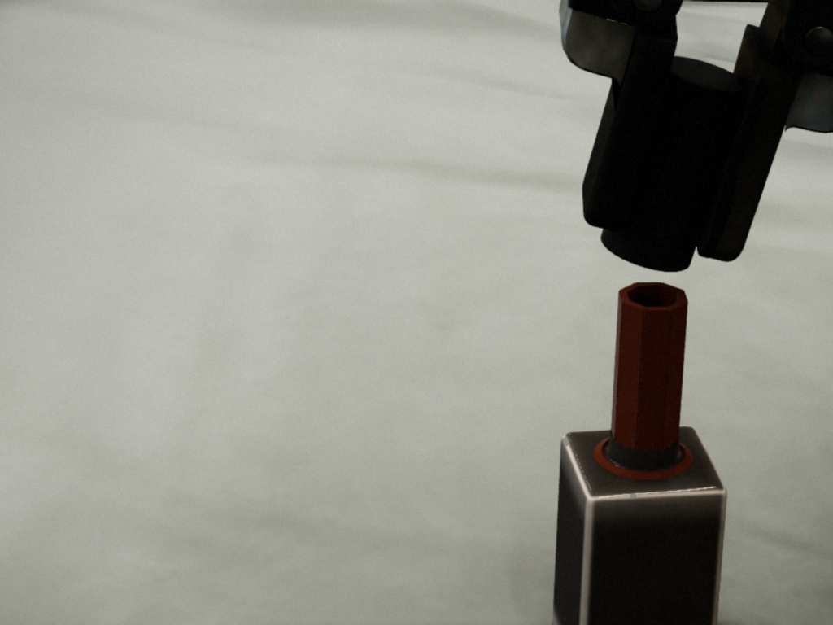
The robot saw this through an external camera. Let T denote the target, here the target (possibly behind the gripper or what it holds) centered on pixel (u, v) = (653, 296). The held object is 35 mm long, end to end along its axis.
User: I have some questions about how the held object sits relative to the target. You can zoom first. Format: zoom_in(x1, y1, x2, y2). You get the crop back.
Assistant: zoom_in(450, 10, 800, 360)
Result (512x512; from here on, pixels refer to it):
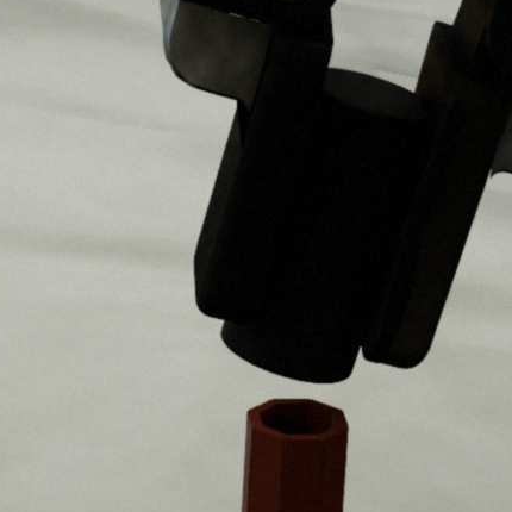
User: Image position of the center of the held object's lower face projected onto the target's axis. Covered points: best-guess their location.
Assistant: (300, 369)
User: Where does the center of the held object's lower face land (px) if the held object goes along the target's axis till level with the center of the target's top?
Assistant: (282, 403)
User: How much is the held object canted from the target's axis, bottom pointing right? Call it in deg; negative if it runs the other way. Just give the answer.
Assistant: -13.8
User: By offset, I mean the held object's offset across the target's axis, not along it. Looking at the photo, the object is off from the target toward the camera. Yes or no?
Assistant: No
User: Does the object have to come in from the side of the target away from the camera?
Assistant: Yes
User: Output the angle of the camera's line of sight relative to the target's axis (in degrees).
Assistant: 65.5°
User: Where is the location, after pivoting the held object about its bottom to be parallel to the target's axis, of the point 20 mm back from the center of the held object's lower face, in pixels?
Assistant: (294, 203)
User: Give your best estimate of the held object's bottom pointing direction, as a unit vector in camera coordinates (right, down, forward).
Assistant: [-0.26, 0.89, 0.38]
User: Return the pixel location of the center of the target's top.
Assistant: (297, 419)
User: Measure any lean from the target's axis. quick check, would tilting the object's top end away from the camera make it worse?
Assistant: yes
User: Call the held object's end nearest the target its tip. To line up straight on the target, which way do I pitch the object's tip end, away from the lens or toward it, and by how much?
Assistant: Away from the lens, 3.7°
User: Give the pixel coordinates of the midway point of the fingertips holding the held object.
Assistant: (306, 310)
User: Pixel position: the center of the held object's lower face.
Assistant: (285, 354)
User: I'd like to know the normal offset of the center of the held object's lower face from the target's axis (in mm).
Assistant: 4.9 mm
